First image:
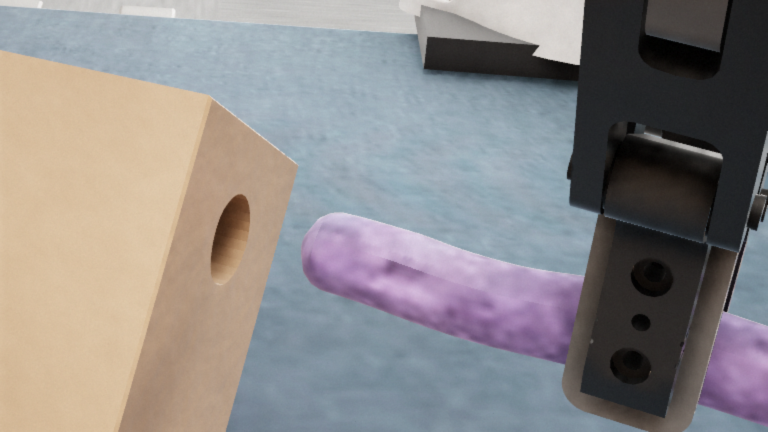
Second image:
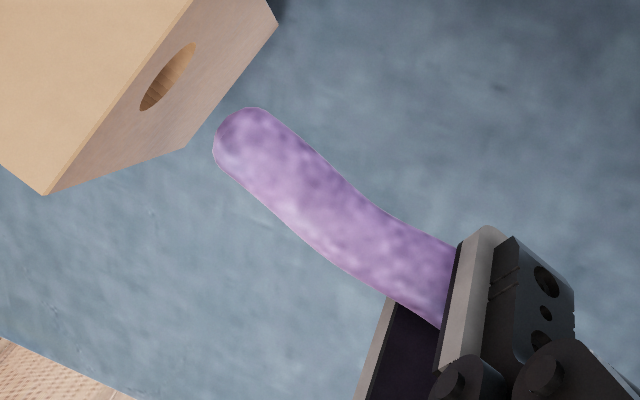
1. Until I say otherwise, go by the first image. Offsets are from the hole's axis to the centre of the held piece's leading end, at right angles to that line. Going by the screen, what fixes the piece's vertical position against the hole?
Bring it lower
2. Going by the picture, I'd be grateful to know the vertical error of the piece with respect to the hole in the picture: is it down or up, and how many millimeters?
Up, 2.8 mm
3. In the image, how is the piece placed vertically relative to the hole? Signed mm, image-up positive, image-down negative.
+2.8 mm
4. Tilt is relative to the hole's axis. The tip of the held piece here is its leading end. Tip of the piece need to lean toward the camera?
Yes
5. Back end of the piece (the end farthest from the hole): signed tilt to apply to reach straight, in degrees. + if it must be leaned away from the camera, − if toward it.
2°
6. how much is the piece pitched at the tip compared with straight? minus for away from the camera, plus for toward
-2°
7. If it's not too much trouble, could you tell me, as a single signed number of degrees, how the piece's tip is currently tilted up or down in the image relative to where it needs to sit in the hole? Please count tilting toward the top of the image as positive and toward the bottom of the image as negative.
+4°
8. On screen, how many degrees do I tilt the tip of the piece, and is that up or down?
4°, down
